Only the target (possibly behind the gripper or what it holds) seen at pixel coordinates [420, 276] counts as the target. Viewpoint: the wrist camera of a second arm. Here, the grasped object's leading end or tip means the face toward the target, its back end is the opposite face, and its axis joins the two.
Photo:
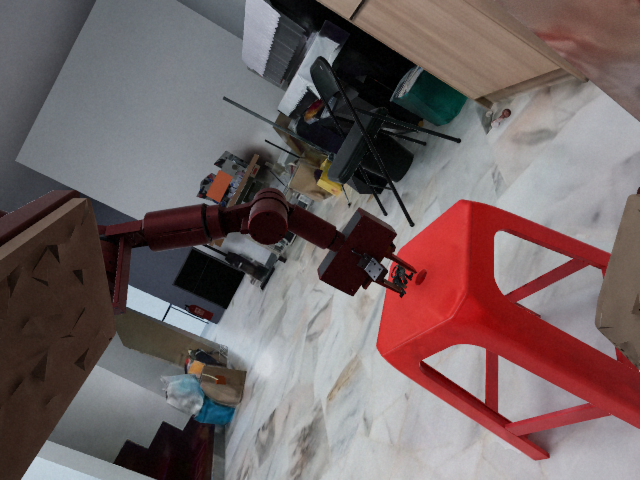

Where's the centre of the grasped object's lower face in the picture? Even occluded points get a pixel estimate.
[403, 277]

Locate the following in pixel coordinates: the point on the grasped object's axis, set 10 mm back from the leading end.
[399, 275]

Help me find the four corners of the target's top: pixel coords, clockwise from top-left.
[391, 254], [471, 189], [464, 310], [372, 360]

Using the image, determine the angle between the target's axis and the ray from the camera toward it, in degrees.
64.7 deg

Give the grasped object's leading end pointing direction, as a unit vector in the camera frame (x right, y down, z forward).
[0.84, 0.47, 0.27]

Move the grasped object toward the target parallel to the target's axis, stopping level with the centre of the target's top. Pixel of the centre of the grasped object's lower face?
[419, 286]

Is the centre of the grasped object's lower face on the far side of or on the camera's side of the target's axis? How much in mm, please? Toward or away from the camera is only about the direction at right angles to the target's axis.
Unclear from this view: probably between 22.0 mm to the camera's side and 3.0 mm to the camera's side. A closer look or another angle would help.
